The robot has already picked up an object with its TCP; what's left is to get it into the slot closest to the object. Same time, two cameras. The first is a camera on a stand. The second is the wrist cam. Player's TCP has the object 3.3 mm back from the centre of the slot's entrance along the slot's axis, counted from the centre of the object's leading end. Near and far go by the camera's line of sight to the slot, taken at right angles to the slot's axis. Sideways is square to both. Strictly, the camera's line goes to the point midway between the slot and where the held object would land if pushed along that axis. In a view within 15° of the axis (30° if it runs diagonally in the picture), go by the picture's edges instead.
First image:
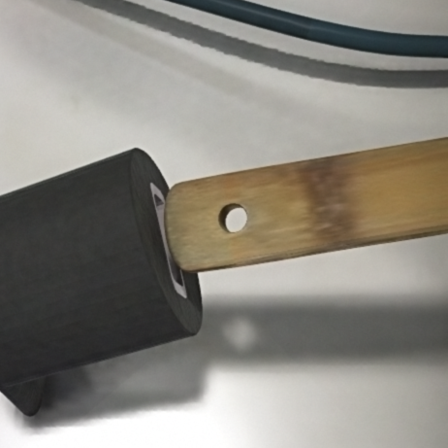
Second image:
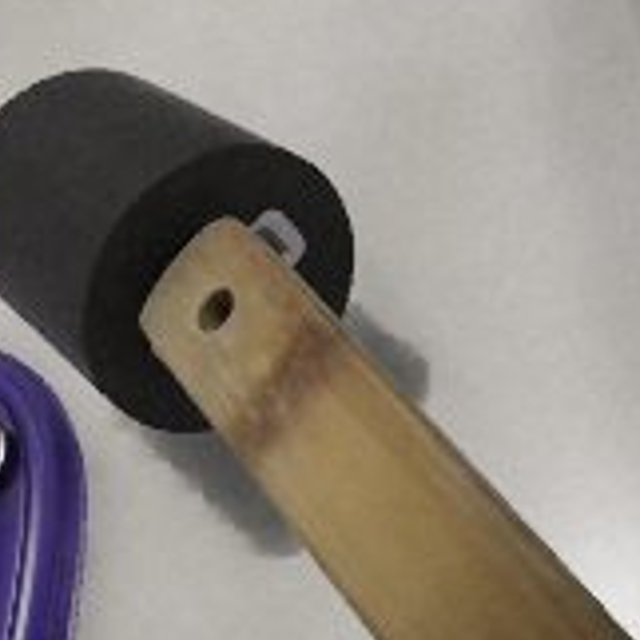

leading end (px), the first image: x=167, y=231
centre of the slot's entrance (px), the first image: x=168, y=239
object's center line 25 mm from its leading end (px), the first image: x=257, y=216
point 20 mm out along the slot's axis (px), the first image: x=234, y=218
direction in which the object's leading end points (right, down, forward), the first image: [-0.92, 0.16, 0.36]
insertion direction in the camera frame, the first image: [-0.90, 0.30, 0.31]
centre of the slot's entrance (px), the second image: x=230, y=293
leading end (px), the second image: x=187, y=267
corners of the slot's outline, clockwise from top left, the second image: x=264, y=221, x=295, y=255, x=196, y=365, x=161, y=334
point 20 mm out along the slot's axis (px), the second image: x=290, y=335
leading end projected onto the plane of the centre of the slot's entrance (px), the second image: x=178, y=260
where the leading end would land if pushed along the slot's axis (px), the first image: x=155, y=234
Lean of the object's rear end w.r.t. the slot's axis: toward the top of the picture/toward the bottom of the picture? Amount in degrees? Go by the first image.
8° down
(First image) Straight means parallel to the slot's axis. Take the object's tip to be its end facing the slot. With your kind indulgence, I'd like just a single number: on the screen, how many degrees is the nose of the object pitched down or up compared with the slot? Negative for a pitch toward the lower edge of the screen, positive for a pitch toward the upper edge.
+8°
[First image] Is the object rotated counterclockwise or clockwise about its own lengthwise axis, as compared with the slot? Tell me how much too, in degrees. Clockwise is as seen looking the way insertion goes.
10° counterclockwise
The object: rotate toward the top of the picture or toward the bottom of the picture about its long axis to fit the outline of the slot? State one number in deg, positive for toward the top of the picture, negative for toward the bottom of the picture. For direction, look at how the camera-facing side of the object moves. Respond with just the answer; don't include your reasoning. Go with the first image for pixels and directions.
+10
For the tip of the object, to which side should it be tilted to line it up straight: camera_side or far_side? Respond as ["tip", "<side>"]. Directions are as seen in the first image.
["tip", "camera_side"]
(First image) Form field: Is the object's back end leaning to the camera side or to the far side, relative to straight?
The back end leans 3° to the camera side.
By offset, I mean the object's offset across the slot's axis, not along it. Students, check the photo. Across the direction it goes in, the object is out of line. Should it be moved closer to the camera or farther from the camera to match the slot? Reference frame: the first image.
Farther
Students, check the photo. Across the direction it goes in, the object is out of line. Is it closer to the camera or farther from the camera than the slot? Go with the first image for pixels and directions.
Closer
